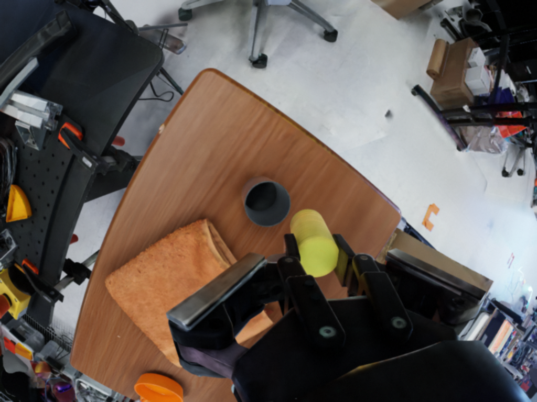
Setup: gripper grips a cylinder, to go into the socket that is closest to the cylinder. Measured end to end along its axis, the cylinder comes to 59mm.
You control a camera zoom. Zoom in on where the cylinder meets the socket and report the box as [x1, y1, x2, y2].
[200, 150, 400, 350]
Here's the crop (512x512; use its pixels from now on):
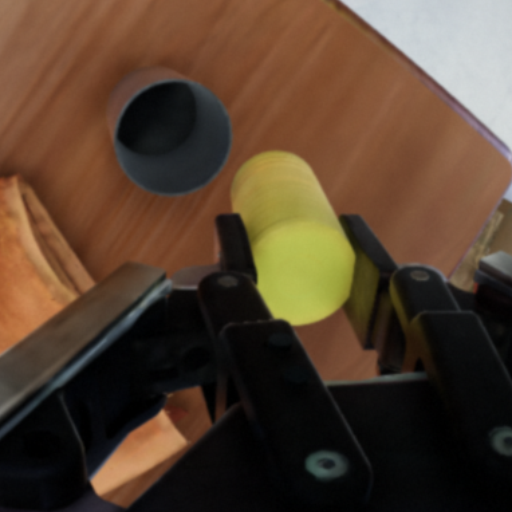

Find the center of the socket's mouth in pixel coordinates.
[174, 138]

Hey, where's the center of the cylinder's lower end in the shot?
[274, 192]

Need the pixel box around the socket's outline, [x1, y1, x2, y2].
[117, 82, 229, 193]

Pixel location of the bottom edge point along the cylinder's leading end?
[272, 231]

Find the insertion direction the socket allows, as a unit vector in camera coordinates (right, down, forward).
[-0.16, -0.18, 0.97]

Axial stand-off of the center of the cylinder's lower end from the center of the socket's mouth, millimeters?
Hard to tell from nearly end-on: probably 21 to 44 mm. A side view would help.

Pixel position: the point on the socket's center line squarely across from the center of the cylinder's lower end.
[186, 154]

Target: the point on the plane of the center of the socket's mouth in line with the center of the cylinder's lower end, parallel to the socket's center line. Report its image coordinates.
[252, 172]

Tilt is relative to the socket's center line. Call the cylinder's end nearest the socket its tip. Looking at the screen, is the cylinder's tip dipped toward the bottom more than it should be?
No

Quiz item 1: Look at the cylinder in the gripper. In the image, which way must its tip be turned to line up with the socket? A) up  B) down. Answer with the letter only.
B

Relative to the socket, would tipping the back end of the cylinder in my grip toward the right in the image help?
Yes

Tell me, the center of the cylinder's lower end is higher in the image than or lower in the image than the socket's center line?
lower

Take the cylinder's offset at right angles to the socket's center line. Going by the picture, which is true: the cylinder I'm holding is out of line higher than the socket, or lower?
lower

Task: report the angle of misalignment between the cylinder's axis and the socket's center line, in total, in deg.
12.2°
